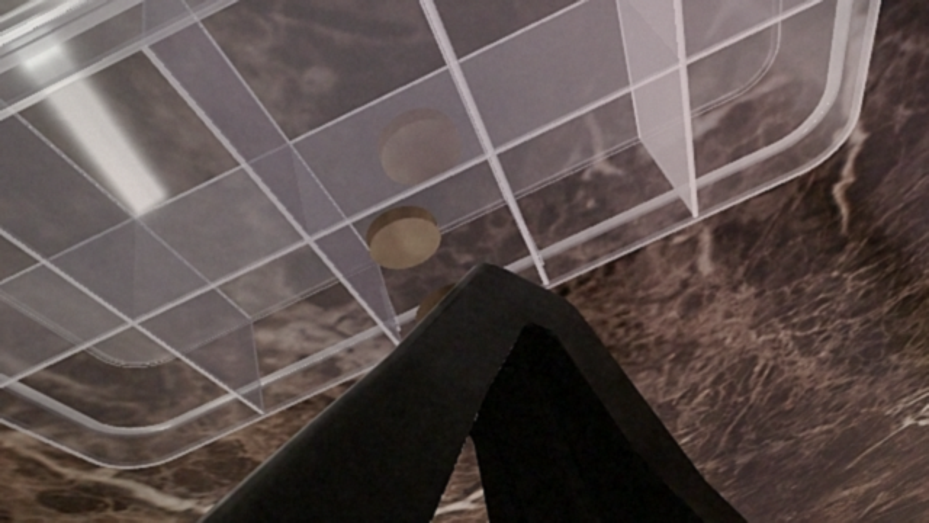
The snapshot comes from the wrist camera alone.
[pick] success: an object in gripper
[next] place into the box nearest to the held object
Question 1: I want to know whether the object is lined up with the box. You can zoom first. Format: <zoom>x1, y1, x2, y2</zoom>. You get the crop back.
<zoom>280, 53, 750, 523</zoom>
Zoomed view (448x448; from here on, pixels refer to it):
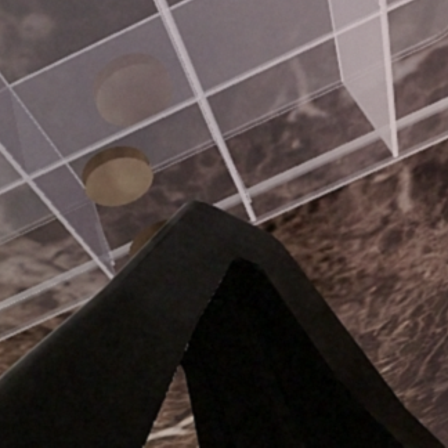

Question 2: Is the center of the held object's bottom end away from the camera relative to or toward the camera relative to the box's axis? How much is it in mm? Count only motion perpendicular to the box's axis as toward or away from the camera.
away, 6.0 mm

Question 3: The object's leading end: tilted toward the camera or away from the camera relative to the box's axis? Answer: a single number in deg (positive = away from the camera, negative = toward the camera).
+4

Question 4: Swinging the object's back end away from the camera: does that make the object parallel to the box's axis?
yes

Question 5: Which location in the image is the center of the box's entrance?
(154,203)

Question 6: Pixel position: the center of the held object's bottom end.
(165,239)

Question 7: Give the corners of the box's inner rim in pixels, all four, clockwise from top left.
(32,179), (200,100), (252,221), (119,282)

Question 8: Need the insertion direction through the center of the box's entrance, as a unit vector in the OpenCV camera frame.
[-0.29, -0.73, 0.62]

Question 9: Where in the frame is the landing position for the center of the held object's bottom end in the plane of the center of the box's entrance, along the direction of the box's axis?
(160,226)

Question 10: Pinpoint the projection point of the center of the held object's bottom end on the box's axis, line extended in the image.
(159,215)
